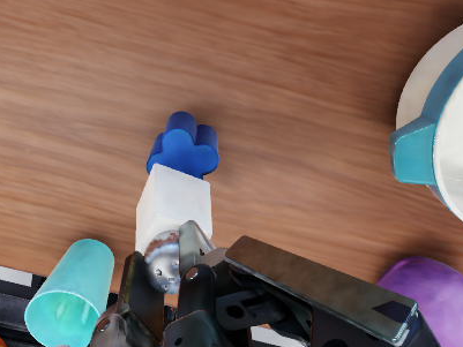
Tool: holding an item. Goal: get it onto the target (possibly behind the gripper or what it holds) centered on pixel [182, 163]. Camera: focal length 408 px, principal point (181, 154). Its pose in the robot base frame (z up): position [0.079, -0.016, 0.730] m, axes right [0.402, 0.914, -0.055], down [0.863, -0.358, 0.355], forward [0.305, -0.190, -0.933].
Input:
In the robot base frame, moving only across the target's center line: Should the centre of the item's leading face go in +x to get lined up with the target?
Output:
no

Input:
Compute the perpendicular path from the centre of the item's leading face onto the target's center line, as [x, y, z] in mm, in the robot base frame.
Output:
[-13.0, 11.3, 0.0]

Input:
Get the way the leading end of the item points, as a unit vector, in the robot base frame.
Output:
[0.00, -0.07, -1.00]

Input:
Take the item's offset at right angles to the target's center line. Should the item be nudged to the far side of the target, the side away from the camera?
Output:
No

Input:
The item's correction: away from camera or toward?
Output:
Toward the camera.

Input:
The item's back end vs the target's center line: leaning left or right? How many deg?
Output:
4 degrees right

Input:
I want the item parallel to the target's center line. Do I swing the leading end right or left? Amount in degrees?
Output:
4 degrees right

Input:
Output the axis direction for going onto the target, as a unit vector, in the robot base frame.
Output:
[0.00, 0.00, -1.00]

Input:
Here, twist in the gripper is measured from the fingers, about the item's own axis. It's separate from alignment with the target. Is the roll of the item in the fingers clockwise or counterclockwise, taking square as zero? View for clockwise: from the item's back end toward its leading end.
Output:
counterclockwise

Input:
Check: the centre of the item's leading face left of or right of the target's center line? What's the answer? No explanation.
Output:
left

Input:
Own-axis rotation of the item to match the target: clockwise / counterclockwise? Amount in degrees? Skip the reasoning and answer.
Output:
11 degrees clockwise

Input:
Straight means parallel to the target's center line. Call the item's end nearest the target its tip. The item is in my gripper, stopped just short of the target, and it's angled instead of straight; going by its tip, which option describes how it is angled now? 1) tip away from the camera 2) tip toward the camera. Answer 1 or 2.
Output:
1

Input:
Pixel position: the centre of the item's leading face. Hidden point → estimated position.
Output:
(172, 195)

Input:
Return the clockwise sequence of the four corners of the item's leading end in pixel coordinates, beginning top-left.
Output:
(154, 161), (210, 181), (189, 227), (135, 208)

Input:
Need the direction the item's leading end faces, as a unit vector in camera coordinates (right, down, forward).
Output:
[-0.01, -0.33, 0.94]

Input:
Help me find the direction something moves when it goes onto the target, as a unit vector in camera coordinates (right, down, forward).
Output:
[0.06, -0.35, 0.93]

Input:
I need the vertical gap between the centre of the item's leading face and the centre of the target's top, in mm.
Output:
8.8

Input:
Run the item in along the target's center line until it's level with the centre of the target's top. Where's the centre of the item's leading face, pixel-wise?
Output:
(173, 188)
